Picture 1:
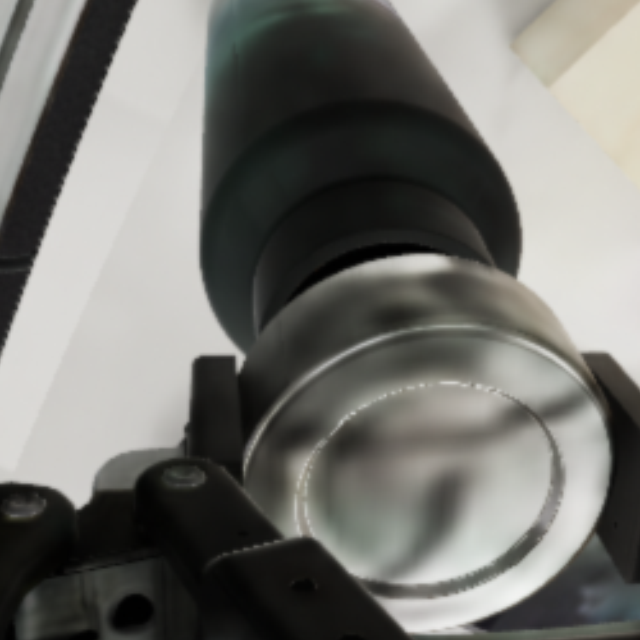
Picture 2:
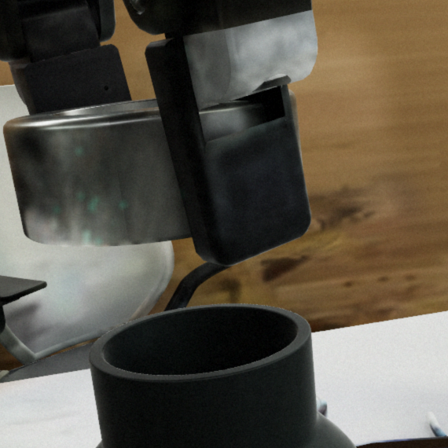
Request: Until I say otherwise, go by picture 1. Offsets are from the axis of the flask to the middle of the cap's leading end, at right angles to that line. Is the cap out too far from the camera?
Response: No
